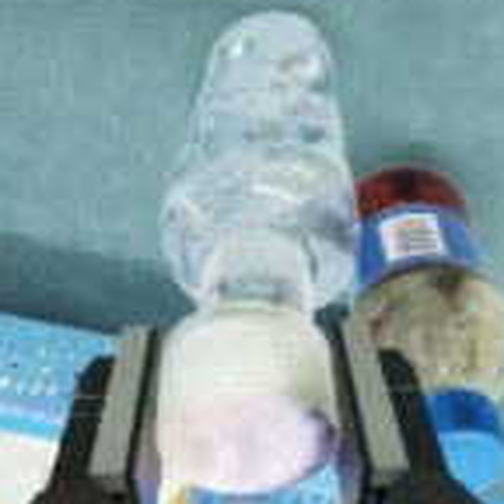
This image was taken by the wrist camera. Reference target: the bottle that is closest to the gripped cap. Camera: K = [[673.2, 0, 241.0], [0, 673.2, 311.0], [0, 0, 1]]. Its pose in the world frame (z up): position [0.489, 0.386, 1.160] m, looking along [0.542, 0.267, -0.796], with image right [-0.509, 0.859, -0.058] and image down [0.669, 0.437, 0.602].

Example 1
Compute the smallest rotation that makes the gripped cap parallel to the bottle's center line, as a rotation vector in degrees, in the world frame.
[8, -4, 0]
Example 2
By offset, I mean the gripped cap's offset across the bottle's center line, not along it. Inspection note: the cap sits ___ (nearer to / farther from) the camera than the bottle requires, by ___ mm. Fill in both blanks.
Nearer to, 8.5 mm
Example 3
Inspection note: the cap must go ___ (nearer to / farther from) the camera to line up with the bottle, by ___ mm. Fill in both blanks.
Farther from, 8.5 mm
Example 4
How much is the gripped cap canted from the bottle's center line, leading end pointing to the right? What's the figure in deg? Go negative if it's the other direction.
-5
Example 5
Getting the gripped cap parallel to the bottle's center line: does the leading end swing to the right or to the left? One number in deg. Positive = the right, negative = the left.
5
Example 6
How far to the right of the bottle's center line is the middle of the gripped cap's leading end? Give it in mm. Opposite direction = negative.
-1.1
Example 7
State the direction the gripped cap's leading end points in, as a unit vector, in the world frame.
[-0.08, -0.13, -0.99]
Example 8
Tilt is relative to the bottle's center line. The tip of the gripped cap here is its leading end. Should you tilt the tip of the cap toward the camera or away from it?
away
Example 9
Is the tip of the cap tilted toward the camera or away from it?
toward
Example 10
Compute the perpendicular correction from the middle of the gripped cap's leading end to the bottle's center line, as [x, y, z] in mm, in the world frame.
[7.0, 4.9, 0.0]
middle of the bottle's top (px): (254, 314)
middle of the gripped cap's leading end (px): (245, 360)
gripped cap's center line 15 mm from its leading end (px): (247, 425)
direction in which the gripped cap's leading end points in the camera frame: [-0.02, -0.70, 0.71]
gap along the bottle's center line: 25.9 mm
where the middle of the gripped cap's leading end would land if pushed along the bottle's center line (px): (251, 284)
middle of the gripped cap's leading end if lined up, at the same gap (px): (249, 393)
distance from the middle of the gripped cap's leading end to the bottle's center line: 8.6 mm
